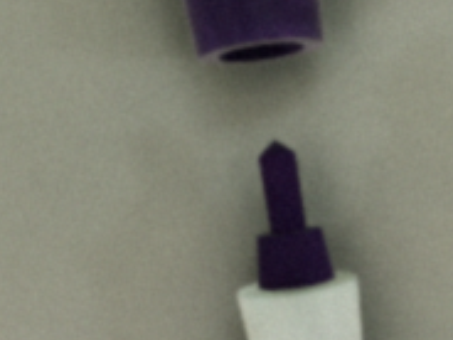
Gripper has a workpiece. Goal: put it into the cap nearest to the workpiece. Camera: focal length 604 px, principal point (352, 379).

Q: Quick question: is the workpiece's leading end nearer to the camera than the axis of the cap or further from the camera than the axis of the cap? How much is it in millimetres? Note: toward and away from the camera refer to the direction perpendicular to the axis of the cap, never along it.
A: 2.4 mm nearer
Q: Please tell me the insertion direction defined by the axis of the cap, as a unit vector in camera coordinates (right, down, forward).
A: [-0.14, -0.93, -0.34]
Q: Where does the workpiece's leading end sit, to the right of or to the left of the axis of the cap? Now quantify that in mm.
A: 0.3 mm left
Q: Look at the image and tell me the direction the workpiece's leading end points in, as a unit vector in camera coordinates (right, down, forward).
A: [-0.13, -0.94, -0.32]
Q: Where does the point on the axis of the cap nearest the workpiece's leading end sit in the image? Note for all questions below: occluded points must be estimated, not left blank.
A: (276, 139)
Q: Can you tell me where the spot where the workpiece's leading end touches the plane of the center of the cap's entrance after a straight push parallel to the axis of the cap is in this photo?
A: (258, 49)
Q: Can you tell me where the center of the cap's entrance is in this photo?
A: (261, 52)
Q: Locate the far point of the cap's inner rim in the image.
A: (262, 59)
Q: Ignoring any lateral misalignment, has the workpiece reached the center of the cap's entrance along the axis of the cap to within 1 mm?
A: no
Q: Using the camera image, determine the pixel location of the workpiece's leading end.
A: (274, 138)
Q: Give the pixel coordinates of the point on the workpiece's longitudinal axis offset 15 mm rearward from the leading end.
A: (292, 253)
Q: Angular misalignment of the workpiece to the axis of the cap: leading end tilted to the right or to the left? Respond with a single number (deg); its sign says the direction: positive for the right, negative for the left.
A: 1
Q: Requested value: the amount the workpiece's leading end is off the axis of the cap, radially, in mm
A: 2.4
